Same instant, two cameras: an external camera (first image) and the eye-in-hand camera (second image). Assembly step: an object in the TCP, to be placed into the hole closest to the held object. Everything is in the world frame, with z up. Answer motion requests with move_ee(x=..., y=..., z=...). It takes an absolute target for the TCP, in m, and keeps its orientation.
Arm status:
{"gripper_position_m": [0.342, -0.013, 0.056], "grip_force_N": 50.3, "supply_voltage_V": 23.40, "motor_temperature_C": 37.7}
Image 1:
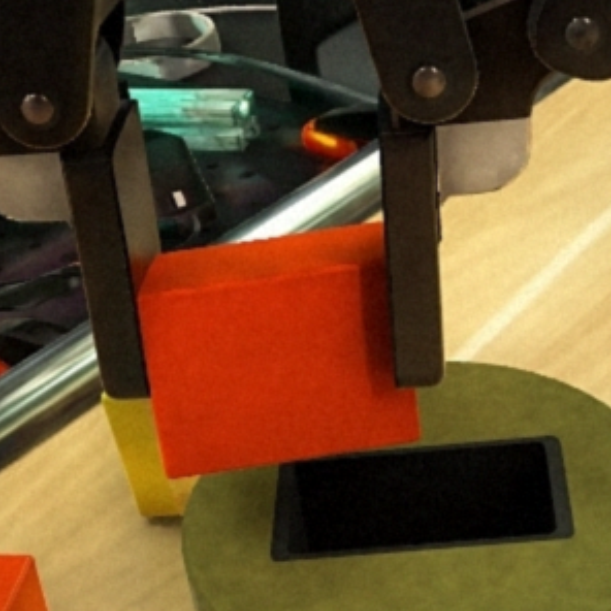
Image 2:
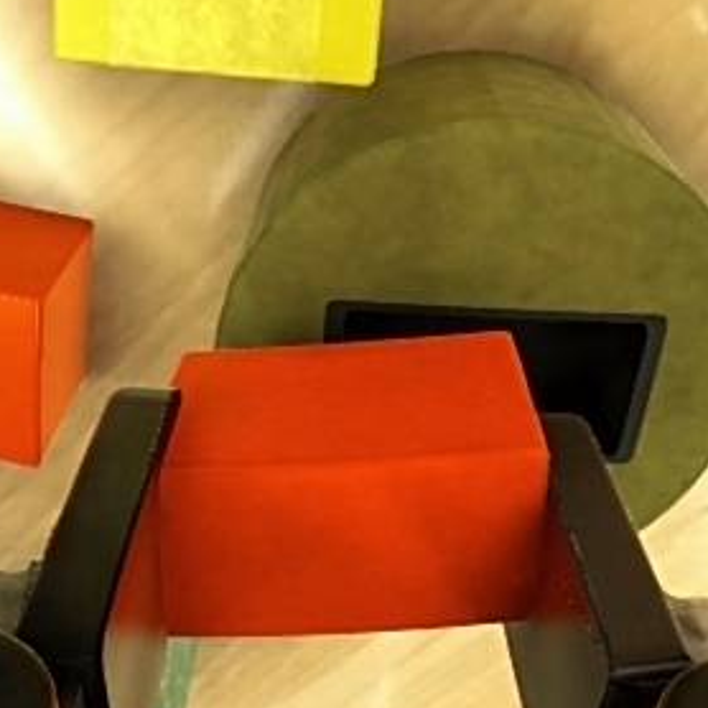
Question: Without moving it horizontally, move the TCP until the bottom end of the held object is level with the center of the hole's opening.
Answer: move_ee(x=0.342, y=-0.013, z=0.044)
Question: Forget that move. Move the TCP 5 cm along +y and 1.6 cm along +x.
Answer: move_ee(x=0.358, y=0.037, z=0.056)
